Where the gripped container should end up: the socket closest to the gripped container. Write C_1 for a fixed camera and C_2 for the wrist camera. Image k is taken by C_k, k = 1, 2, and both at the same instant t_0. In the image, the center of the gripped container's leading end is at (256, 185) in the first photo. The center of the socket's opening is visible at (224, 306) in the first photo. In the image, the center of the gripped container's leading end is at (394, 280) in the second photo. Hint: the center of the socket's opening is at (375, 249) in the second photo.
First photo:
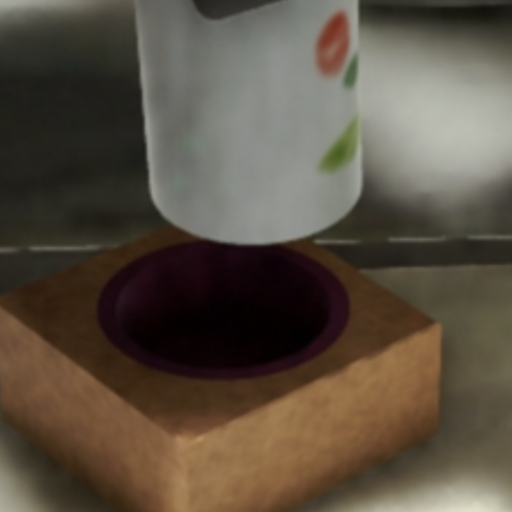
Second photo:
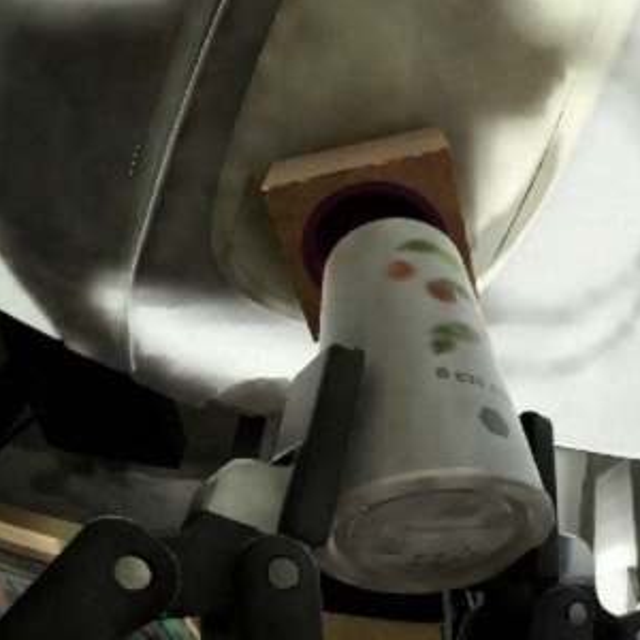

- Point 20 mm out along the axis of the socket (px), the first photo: (222, 223)
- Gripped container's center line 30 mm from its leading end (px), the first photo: (249, 52)
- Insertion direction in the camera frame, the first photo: [-0.07, 0.79, 0.61]
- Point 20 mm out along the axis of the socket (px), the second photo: (376, 278)
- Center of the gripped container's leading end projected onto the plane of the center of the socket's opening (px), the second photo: (389, 236)
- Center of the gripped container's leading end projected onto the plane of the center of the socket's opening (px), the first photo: (258, 313)
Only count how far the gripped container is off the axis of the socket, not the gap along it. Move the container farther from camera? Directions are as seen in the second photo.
Yes
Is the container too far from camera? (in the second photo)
No
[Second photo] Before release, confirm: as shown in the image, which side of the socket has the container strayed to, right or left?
Right
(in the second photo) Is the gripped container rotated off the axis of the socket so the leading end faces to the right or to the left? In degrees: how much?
Left, 1°
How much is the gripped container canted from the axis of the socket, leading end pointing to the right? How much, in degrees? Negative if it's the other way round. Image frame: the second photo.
-1
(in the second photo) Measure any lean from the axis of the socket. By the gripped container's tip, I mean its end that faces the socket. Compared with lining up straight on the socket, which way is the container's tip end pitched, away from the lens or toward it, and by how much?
Toward the lens, 3°
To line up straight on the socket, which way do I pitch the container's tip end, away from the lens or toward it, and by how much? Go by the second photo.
Away from the lens, 3°
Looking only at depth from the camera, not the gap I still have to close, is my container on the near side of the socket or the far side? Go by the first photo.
It's on the near side.
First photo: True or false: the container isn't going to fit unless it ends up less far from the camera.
False
